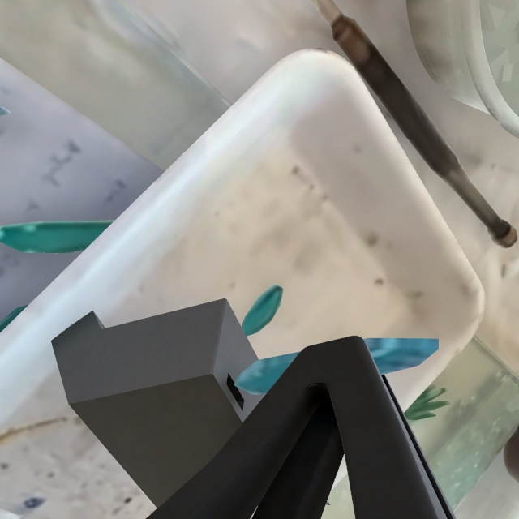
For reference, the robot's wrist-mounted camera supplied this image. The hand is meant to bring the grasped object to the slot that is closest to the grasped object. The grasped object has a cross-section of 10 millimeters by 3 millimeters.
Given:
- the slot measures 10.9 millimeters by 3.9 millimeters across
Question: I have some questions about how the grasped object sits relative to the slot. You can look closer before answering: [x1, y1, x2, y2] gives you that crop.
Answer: [210, 340, 310, 440]
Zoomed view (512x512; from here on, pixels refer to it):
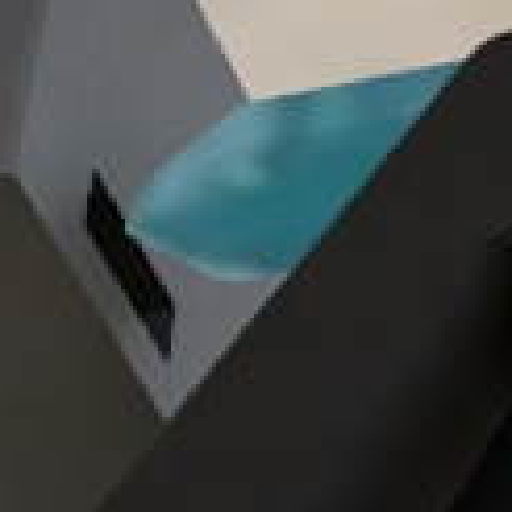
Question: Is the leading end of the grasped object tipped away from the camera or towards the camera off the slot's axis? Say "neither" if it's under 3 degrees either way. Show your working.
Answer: If it were straight, the grasped object would be seen about 69° from end-on
It's seen about 56° from end-on
Its rear end leans 69 - 56 = 13° towards the camera, so its leading end points away from the camera
Answer: away
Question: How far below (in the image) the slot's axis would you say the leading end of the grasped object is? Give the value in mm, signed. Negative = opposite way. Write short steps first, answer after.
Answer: Leading end at (140, 219), slot at (131, 266)
Gap along the axis ≈ 1.8 mm
Pushed straight in, it lands at (106, 226)
Its miss has a component of 44.5 px up in the image
Scale that way ≈ 20.56 px/mm
Offset = 44.5 / 20.56 = 2.2 mm
Answer: -2.2
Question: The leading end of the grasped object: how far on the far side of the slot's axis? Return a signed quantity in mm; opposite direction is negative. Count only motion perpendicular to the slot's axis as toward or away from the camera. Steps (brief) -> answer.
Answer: Leading end at (140, 219), slot at (131, 266)
Gap along the axis ≈ 1.8 mm
Pushed straight in, it lands at (106, 226)
Its miss has a component of 16.7 px towards the camera
Scale that way ≈ 7.29 px/mm
Offset = 16.7 / 7.29 = 2.3 mm
Answer: -2.3
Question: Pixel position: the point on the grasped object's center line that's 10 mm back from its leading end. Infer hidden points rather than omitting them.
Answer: (313, 187)
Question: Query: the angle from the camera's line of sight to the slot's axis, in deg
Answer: 69
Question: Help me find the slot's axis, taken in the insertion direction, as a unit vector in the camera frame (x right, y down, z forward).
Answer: [-0.93, 0.25, 0.27]
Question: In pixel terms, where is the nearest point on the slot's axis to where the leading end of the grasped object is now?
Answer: (164, 260)
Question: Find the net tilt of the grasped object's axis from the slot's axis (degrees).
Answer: 13
